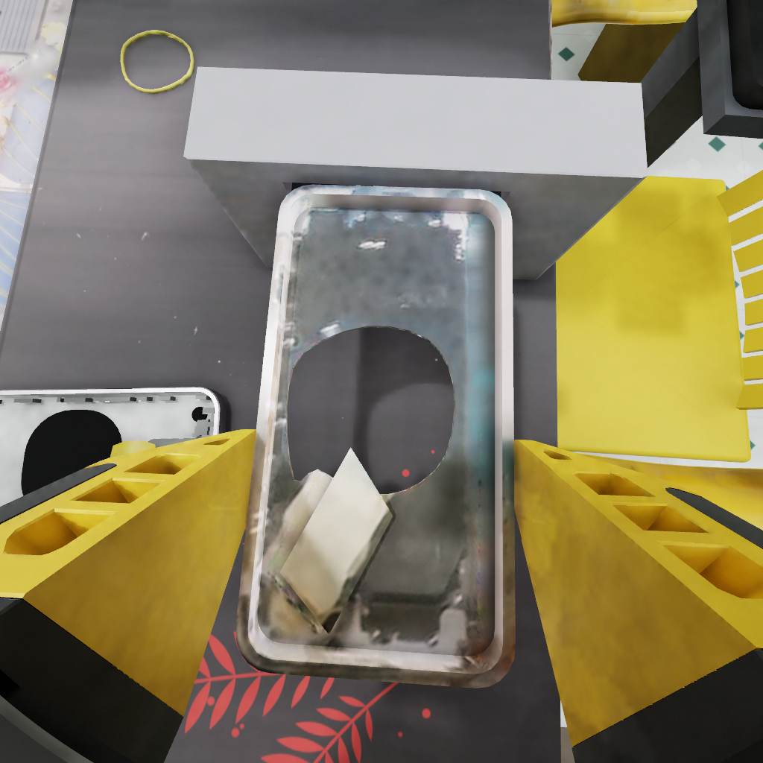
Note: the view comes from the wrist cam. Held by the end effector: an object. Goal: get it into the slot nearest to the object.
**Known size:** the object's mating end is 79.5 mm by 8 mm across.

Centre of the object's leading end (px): [395, 195]
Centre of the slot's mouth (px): [395, 196]
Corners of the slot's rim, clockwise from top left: [282, 182], [510, 191], [500, 209], [290, 200]
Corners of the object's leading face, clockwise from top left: [297, 184], [495, 189], [487, 206], [304, 200]
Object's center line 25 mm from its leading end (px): [392, 260]
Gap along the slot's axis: 2 mm
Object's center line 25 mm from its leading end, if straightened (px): [391, 260]
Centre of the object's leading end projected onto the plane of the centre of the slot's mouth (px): [395, 191]

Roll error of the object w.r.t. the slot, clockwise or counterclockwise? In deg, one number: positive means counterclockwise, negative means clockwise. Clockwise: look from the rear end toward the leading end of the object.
0.7

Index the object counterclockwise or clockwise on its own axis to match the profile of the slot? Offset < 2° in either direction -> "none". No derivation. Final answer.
none

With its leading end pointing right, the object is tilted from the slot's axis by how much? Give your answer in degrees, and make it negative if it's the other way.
-0.2

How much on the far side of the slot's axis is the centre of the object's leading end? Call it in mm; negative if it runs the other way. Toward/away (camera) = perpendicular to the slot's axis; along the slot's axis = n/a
-2
